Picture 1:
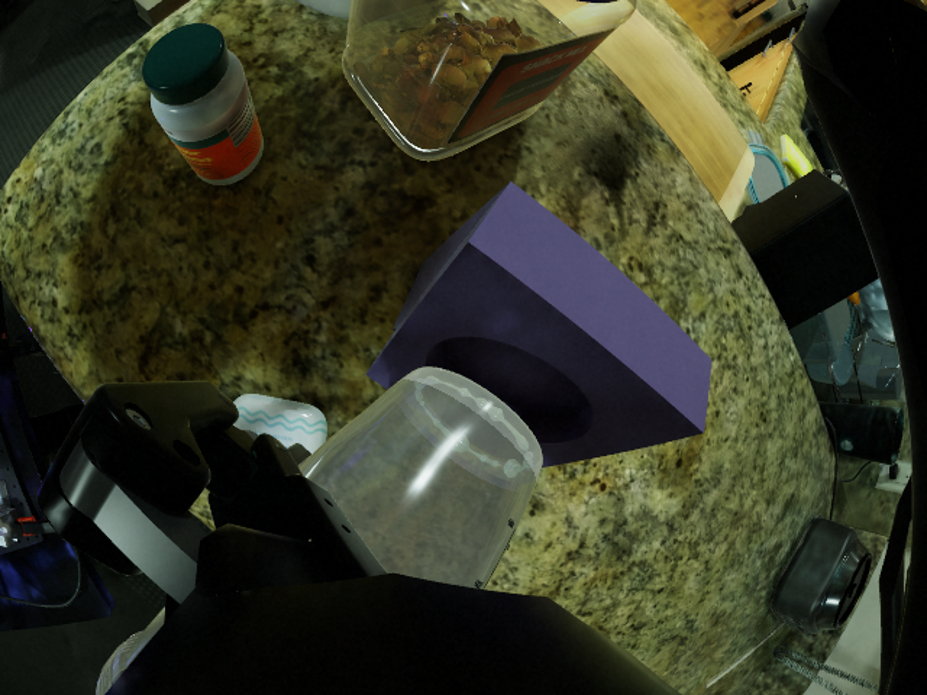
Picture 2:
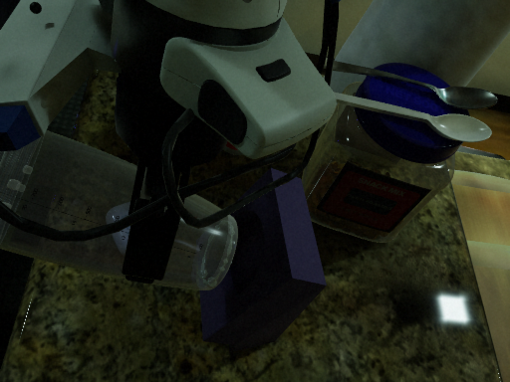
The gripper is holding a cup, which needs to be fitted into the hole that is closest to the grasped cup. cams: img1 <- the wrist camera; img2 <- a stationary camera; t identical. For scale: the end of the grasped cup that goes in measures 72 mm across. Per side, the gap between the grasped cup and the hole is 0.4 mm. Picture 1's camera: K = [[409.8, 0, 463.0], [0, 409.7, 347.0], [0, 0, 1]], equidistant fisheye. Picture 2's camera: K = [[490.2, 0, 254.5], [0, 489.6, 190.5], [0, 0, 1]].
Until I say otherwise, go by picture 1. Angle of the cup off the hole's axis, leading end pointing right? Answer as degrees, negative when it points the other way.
+11
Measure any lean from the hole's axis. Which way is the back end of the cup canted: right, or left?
It's canted left.
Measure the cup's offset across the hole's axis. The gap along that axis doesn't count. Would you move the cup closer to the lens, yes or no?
Yes
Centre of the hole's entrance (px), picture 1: (505, 397)
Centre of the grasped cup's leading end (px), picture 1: (477, 419)
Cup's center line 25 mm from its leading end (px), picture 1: (442, 465)
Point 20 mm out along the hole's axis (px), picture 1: (486, 439)
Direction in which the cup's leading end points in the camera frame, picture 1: [0.58, -0.67, 0.47]
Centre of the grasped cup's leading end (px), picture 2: (221, 253)
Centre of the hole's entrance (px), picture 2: (238, 251)
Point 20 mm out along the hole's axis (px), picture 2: (219, 247)
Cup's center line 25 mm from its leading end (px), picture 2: (195, 244)
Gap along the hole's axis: 9.6 mm
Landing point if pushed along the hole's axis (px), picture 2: (230, 255)
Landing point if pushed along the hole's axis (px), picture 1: (486, 400)
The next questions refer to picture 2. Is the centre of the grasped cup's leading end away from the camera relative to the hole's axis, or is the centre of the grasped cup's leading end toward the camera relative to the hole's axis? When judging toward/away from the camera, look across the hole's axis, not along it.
Away
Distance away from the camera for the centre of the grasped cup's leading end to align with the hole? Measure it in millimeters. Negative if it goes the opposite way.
-11.7
